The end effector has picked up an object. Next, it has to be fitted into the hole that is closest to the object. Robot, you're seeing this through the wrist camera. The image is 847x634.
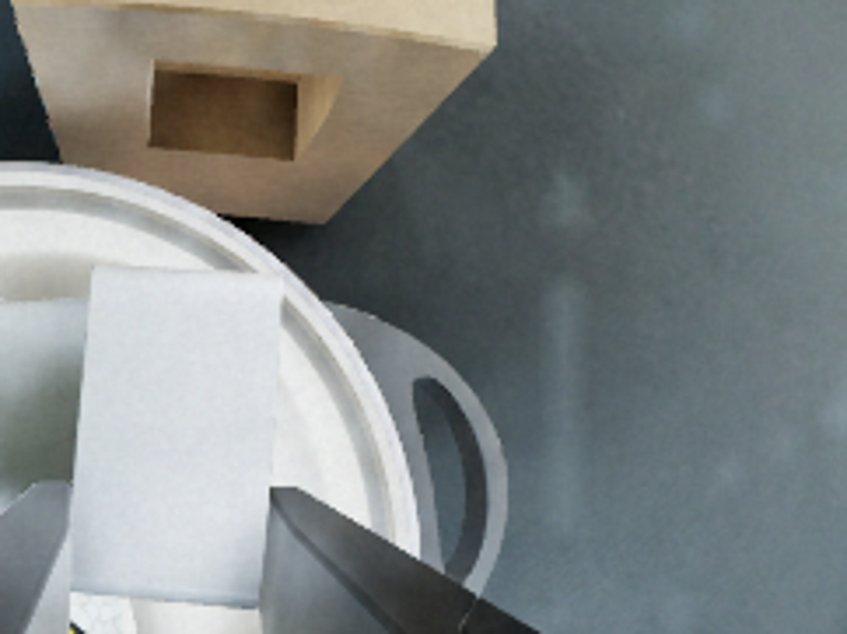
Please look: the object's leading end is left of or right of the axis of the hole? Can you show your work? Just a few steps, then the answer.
Leading end at (193, 302), hole at (233, 117)
Gap along the axis ≈ 25.0 mm
Pushed straight in, it lands at (204, 114)
Its miss has a component of 29.3 px left
Scale that way ≈ 7.68 px/mm
Offset = 29.3 / 7.68 = 3.8 mm
Answer: left
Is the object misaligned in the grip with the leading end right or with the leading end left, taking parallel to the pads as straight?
right
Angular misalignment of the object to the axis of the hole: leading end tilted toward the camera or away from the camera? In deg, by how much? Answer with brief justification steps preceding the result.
If it were straight, the object would be seen about 83° from end-on
It's seen about 77° from end-on
Its tail end leans 83 - 77 = 6° toward the camera, so its leading end points away from the camera
Answer: away, 6°
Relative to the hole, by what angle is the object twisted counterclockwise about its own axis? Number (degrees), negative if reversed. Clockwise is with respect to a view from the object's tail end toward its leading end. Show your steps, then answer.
Across its leading end, its midline runs from (111, 297) to (275, 308)
Matched to the hole, that would run from (110, 295) to (274, 310)
So it's rolled about 6° counterclockwise
Answer: 6
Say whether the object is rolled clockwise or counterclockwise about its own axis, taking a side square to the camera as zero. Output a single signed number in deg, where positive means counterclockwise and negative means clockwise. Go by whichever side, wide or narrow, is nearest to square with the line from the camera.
3
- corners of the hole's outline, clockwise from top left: (146, 59), (349, 79), (298, 161), (145, 147)
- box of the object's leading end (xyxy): [92, 259, 283, 336]
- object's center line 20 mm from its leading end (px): (181, 459)
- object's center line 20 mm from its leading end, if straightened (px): (180, 459)
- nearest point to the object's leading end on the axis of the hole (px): (223, 304)
